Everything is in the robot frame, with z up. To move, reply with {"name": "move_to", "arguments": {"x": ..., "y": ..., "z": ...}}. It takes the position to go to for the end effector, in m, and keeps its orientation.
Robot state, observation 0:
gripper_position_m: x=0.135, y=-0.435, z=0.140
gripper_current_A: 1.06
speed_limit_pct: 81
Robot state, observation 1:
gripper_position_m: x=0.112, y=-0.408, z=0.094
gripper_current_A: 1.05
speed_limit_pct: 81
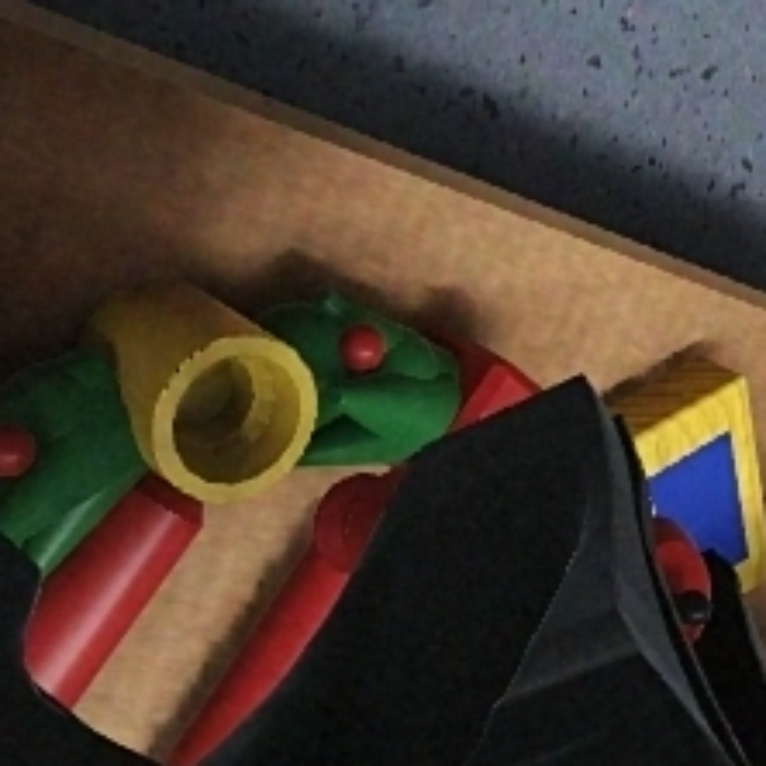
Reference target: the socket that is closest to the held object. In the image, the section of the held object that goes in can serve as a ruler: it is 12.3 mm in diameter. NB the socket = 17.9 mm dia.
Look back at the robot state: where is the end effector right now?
x=0.112, y=-0.408, z=0.094
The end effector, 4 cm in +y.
{"name": "move_to", "arguments": {"x": 0.112, "y": -0.368, "z": 0.094}}
